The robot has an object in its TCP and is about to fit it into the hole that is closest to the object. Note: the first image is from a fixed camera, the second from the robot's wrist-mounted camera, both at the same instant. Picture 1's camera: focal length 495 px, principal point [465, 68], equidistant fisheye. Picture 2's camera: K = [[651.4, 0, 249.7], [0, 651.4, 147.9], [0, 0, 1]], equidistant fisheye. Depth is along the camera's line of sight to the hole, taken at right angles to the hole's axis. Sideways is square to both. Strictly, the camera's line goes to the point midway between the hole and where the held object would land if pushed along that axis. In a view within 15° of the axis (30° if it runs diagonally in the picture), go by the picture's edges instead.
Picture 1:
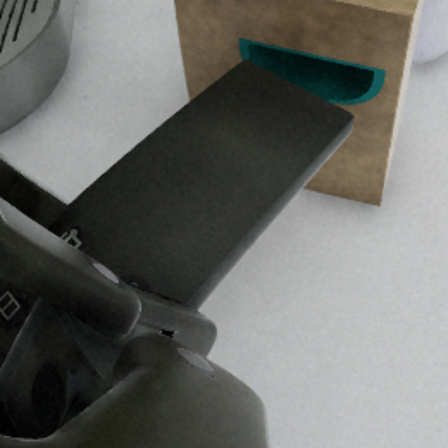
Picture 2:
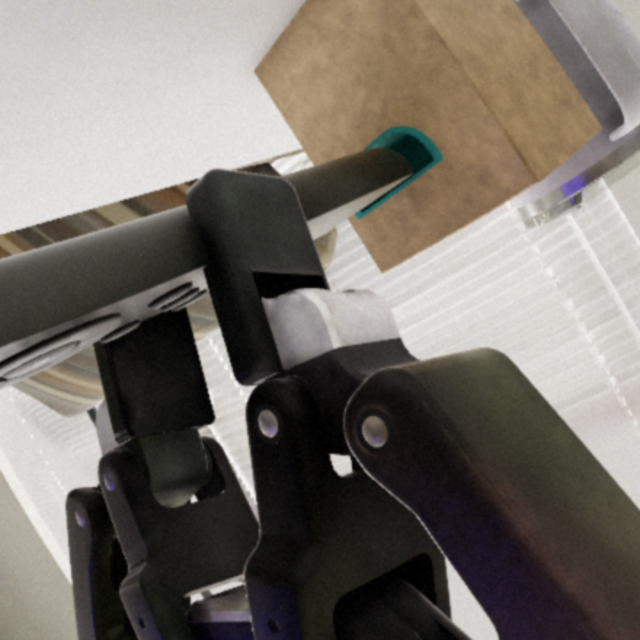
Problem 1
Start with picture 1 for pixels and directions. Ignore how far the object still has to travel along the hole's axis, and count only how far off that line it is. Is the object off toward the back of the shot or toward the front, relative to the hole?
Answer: Toward the front
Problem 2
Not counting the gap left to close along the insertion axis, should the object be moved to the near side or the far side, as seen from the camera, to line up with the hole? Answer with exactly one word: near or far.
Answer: far
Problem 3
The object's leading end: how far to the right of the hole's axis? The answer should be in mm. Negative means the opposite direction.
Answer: 0
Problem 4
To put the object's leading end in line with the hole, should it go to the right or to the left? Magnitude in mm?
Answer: 0 mm
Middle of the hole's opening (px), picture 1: [308, 76]
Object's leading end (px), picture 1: [297, 102]
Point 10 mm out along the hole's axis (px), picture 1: [298, 97]
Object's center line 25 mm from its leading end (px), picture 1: [238, 159]
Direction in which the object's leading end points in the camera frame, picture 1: [0.37, -0.51, 0.78]
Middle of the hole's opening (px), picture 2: [382, 168]
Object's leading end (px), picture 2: [355, 185]
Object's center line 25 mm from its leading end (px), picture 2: [309, 204]
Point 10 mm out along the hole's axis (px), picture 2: [361, 180]
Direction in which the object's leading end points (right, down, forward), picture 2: [0.60, -0.14, 0.79]
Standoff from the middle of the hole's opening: 13 mm
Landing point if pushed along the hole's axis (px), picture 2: [382, 171]
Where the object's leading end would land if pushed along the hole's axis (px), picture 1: [311, 75]
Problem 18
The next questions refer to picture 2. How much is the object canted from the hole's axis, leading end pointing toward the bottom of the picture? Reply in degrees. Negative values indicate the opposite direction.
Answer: 3
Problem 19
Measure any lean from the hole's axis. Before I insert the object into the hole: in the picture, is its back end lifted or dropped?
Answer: Lifted
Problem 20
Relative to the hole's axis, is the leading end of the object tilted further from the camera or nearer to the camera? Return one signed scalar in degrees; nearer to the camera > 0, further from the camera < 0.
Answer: -18
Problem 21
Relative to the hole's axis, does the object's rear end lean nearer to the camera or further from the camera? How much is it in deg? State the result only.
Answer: Nearer, 18°
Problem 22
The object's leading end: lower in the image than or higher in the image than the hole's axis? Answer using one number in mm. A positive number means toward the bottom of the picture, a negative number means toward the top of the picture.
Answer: 1
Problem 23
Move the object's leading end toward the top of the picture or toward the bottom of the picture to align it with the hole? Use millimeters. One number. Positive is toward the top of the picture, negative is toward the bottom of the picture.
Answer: 1
